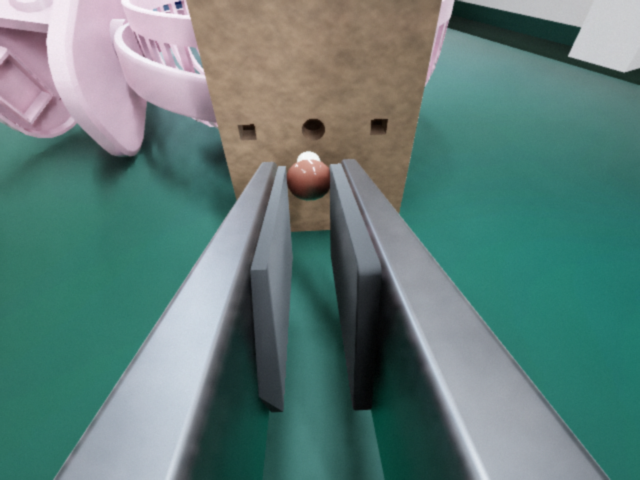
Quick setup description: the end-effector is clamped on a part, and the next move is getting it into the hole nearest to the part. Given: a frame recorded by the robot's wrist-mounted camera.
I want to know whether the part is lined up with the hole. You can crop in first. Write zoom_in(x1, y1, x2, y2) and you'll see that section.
zoom_in(250, 100, 360, 210)
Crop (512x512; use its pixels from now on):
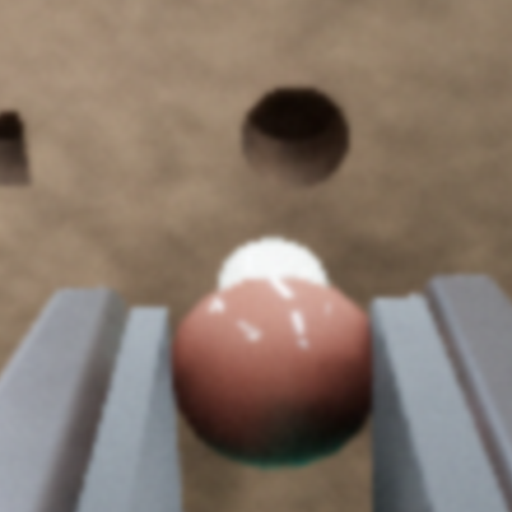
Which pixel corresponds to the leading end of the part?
(272, 289)
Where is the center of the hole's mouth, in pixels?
(295, 138)
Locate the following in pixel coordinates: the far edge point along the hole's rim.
(297, 189)
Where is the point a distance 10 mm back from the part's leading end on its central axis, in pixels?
(276, 381)
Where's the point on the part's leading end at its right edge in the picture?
(327, 286)
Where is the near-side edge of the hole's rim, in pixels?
(292, 85)
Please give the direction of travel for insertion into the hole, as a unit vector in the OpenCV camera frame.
[-0.05, -0.71, 0.71]
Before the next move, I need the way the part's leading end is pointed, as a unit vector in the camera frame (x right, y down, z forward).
[-0.05, -0.70, 0.71]
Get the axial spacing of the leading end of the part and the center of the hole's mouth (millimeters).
20
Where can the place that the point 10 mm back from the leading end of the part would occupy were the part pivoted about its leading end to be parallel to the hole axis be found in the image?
(277, 382)
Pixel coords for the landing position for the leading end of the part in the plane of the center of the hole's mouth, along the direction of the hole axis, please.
(266, 141)
